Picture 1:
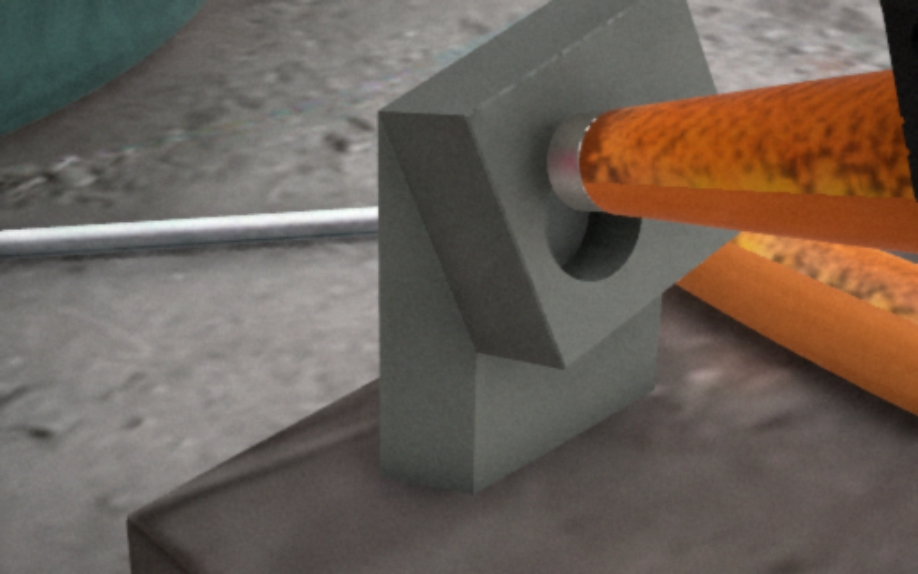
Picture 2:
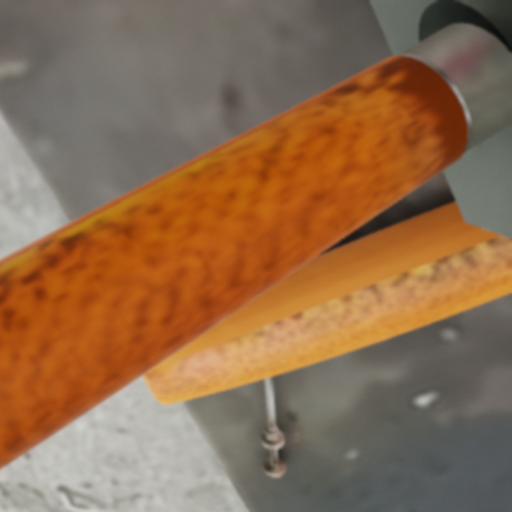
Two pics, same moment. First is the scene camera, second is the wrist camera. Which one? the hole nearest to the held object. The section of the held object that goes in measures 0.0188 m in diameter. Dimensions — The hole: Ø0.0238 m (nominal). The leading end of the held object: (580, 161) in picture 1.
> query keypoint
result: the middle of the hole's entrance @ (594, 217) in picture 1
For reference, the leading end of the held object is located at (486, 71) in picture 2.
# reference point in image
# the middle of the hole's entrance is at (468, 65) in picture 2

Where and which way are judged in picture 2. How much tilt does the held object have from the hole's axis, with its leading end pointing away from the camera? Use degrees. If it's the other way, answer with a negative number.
5

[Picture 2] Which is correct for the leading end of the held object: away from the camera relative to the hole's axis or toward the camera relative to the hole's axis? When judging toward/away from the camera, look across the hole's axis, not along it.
Toward

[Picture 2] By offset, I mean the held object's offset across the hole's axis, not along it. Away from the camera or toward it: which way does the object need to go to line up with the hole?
away
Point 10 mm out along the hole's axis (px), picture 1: (631, 220)
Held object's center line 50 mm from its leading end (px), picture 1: (776, 161)
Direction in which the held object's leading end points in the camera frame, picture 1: [-0.56, -0.05, 0.83]
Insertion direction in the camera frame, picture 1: [-0.61, -0.10, 0.78]
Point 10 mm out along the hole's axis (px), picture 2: (413, 98)
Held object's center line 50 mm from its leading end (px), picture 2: (194, 243)
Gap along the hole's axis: 5 mm
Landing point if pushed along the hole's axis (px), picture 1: (560, 160)

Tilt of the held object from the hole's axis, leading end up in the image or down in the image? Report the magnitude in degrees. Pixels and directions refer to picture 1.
Down, 3 deg

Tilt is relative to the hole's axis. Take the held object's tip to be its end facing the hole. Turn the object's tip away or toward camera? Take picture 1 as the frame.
toward

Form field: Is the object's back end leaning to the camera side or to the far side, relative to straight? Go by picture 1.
The back end leans 4° to the camera side.

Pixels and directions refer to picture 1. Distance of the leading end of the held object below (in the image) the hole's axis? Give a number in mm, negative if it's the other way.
-10

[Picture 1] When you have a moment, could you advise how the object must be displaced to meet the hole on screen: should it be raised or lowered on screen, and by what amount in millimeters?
Lowered, 10 mm
